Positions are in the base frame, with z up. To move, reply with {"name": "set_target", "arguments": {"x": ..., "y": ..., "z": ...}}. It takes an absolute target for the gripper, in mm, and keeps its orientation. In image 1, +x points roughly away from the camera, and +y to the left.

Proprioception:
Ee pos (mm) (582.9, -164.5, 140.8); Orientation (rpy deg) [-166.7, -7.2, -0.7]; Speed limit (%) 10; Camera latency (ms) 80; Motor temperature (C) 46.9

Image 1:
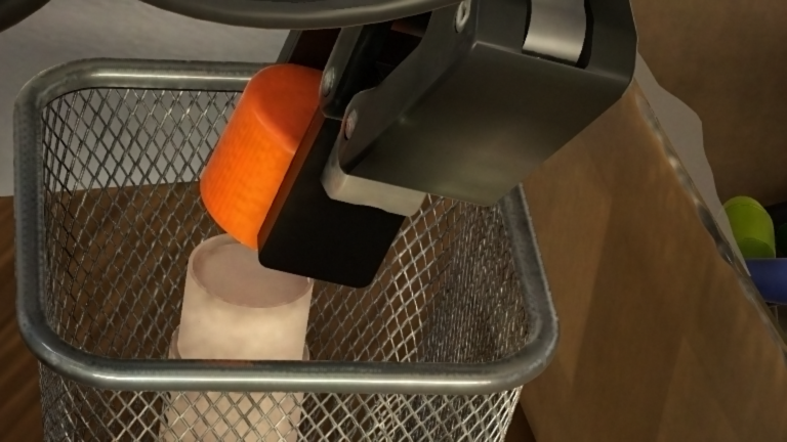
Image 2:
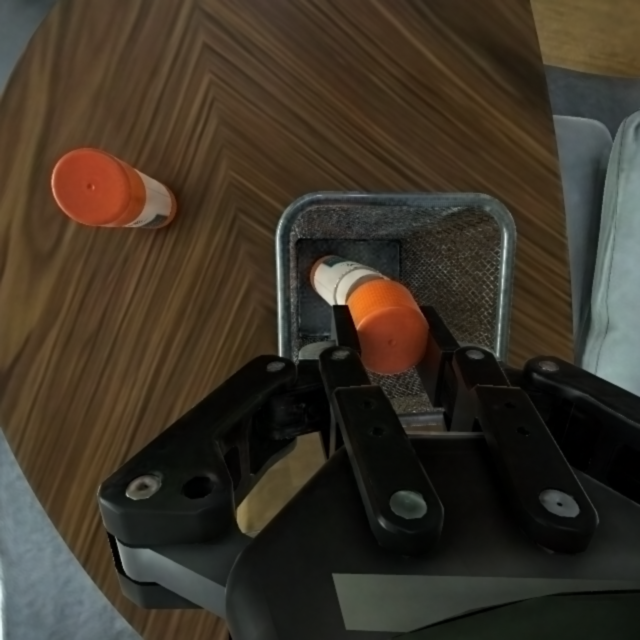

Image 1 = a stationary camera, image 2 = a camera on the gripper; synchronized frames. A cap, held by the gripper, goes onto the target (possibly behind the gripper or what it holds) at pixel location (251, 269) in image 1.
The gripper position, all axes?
(582.9, -164.5, 140.8)
